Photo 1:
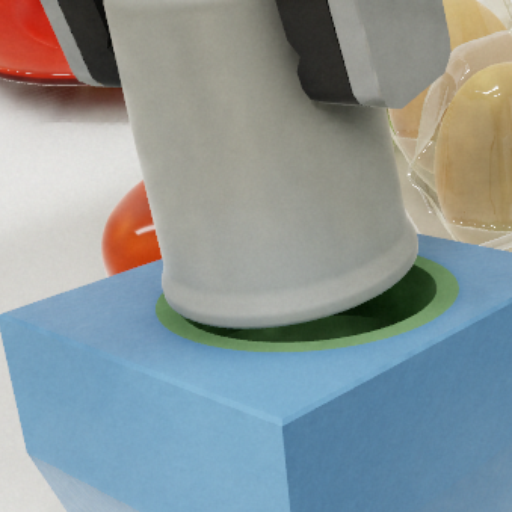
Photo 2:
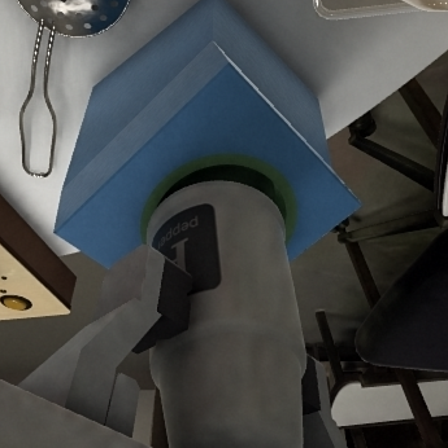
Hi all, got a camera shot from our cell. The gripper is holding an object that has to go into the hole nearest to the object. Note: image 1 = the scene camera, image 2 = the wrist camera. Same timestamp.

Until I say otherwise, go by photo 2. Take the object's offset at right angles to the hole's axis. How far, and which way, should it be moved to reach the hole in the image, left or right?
2.6 mm right

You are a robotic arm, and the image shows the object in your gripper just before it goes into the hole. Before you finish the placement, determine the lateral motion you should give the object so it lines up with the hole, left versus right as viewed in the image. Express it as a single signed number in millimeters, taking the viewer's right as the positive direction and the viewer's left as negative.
+2.6 mm

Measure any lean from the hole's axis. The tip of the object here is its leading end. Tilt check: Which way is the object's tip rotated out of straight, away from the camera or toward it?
The tip is rotated 4° toward the camera.
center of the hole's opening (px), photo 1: (308, 291)
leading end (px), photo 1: (291, 266)
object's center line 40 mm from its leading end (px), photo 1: (243, 40)
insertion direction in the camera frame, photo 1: [0.05, 0.91, 0.41]
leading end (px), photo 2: (215, 235)
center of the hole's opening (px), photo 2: (220, 225)
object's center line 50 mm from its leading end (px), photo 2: (228, 369)
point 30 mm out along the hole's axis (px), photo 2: (239, 283)
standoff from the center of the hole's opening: 5.1 mm
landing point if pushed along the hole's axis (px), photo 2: (212, 227)
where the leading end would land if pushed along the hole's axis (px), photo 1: (294, 293)
